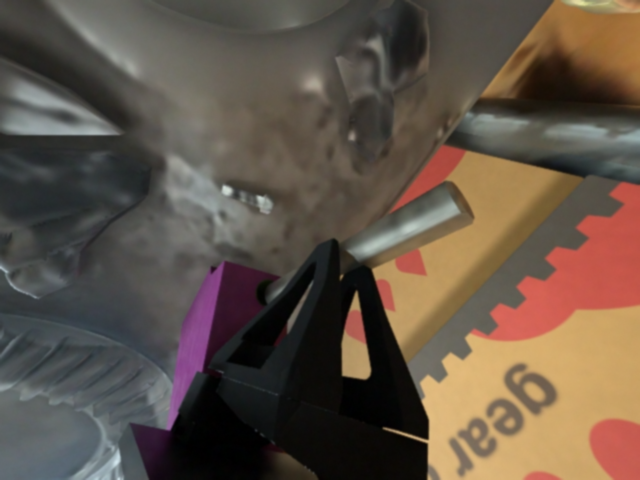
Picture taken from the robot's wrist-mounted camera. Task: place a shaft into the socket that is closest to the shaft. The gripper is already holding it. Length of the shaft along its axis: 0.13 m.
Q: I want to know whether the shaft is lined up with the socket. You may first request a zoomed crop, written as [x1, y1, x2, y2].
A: [230, 240, 330, 340]
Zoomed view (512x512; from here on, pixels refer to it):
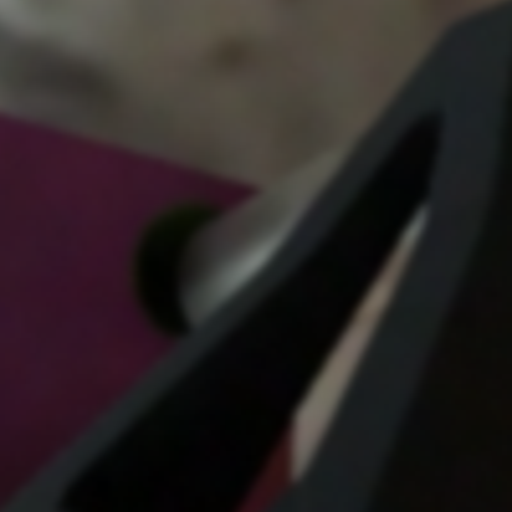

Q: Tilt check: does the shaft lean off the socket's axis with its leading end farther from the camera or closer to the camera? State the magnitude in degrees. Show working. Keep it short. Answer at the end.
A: Leading end at (235, 291)
10 mm back along its center line: (277, 269)
If it were straight, that would be at (273, 267)
The difference has a component of 2.1 px farther from the camera
At about 6.09 px/mm, that's 2.1 / 6.09 = 0.3 mm
Its tail end leans asin(0.3 / 10) = 2° that way, so its leading end points closer to the camera
Answer: closer, 2°

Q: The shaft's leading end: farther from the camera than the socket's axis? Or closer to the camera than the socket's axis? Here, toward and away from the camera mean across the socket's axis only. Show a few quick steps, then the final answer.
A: Leading end at (235, 291), socket at (204, 277)
Gap along the axis ≈ 1.5 mm
Pushed straight in, it lands at (229, 294)
Its miss has a component of 12.7 px farther from the camera
Scale that way ≈ 6.12 px/mm
Offset = 12.7 / 6.12 = 2.1 mm
Answer: farther
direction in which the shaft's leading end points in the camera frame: [-0.67, 0.43, 0.60]
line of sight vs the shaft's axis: 38°
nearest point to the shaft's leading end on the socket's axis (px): (210, 274)
